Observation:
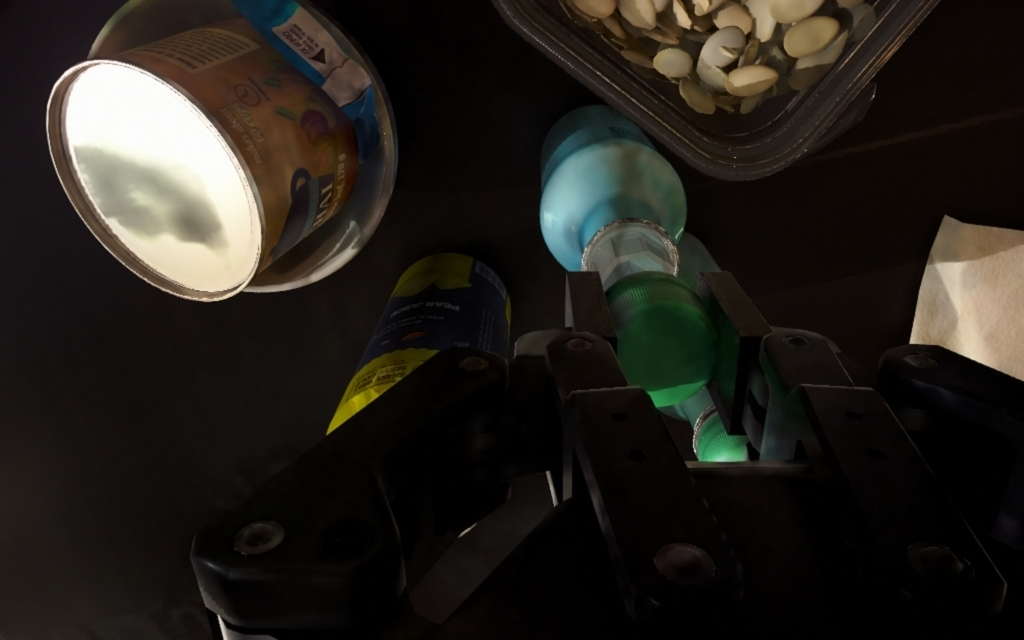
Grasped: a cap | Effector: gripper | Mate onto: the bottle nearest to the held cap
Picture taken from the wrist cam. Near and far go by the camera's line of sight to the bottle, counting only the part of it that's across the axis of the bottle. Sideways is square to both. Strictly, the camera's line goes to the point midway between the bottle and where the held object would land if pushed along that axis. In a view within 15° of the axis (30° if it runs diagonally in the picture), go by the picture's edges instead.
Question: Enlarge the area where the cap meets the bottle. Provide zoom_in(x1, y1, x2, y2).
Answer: zoom_in(500, 230, 690, 420)
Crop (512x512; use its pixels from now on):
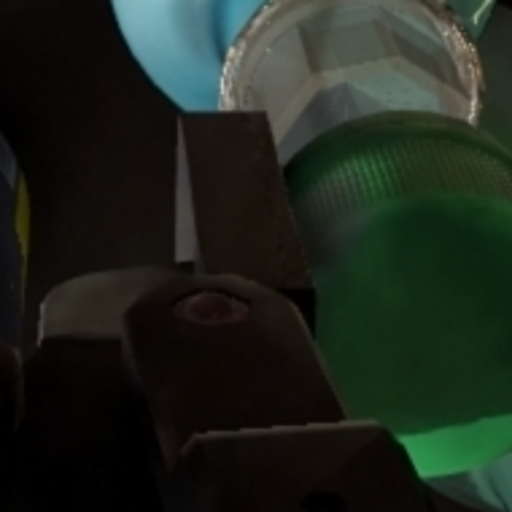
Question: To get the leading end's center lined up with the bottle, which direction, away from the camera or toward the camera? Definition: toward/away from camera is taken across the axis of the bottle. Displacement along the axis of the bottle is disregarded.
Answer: toward
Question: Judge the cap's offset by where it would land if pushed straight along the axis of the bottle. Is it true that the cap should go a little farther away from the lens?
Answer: No
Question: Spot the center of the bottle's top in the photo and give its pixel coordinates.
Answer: (373, 163)
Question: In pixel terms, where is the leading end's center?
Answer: (395, 243)
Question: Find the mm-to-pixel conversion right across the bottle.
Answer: 11.1
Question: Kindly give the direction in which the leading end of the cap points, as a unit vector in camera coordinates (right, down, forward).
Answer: [0.01, -0.41, 0.91]
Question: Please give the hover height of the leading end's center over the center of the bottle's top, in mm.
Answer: 13 mm
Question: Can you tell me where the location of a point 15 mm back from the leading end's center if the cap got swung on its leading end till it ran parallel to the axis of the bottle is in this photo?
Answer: (422, 321)
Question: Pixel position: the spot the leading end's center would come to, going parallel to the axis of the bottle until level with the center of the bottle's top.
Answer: (375, 186)
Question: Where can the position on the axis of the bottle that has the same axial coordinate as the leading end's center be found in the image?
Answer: (393, 219)
